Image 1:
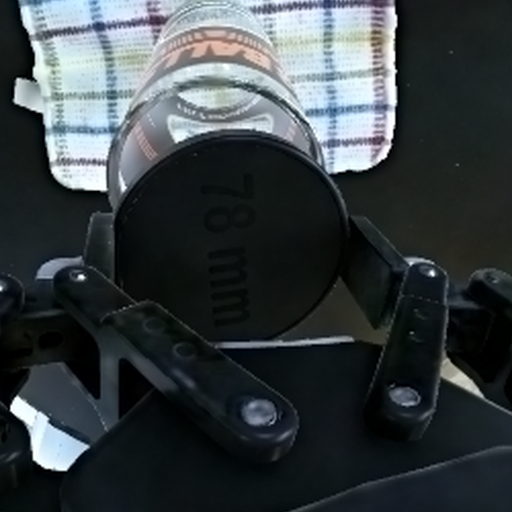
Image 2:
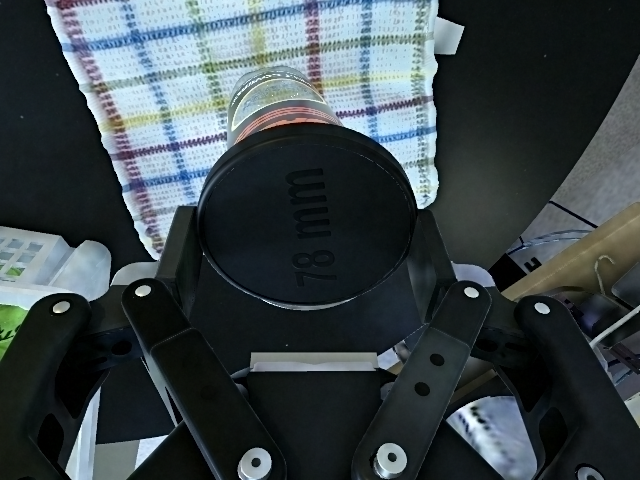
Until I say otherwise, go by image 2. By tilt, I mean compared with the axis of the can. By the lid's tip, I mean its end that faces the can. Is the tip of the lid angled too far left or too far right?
Too far right
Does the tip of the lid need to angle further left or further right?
Further left
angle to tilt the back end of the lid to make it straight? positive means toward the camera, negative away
+8°
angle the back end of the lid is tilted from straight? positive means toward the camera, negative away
-8°
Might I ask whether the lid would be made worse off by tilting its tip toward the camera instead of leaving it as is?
Yes
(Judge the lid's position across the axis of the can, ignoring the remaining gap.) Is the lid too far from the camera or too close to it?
Too close to the camera, by 17 mm.
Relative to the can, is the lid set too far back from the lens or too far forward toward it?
Too far forward toward the lens, 17 mm.
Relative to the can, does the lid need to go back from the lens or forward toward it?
Back from the lens, 17 mm.
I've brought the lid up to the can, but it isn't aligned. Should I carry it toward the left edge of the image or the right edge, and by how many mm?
The right edge, 1 mm
